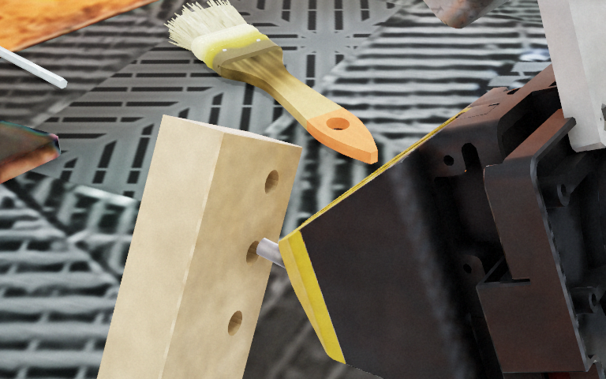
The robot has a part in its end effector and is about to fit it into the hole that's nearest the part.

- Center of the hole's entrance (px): [253, 253]
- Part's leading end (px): [261, 246]
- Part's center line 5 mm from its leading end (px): [275, 253]
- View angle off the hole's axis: 63°
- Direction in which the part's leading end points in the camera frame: [-0.84, -0.39, 0.38]
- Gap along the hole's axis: 4.4 mm
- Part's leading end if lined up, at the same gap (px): [265, 257]

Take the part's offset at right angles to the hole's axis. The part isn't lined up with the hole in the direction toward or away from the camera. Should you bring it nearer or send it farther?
Farther

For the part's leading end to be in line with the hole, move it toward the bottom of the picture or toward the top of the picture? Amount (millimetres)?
Down, 2.7 mm

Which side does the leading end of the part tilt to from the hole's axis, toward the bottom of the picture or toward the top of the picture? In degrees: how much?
Up, 7°

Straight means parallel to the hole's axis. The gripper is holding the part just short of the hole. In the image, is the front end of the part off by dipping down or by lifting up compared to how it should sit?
up
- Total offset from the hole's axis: 5.8 mm
